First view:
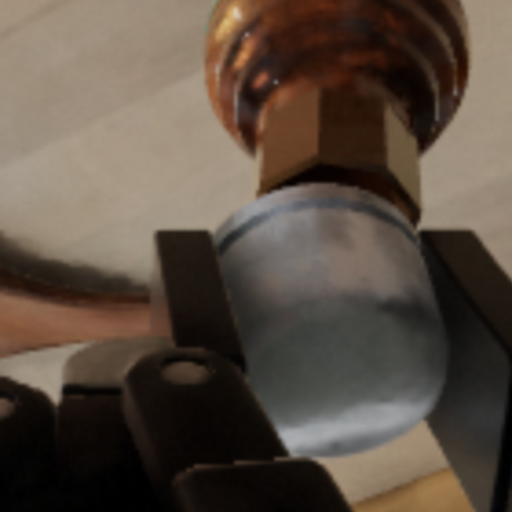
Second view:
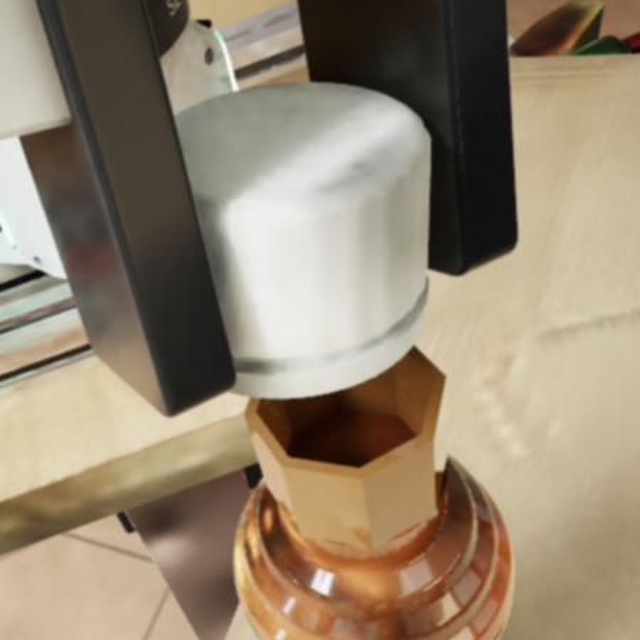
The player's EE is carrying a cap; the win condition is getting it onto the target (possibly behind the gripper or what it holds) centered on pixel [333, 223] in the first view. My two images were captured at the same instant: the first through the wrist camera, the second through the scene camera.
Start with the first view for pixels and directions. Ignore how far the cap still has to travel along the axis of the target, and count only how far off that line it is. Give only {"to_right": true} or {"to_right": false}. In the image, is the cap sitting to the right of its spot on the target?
{"to_right": false}
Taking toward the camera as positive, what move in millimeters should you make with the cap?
-4 mm
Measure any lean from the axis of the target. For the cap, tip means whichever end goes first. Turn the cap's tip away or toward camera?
toward
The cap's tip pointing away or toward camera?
away
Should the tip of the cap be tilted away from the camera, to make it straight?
No
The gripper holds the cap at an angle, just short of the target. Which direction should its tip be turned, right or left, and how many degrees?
Right, 10 degrees
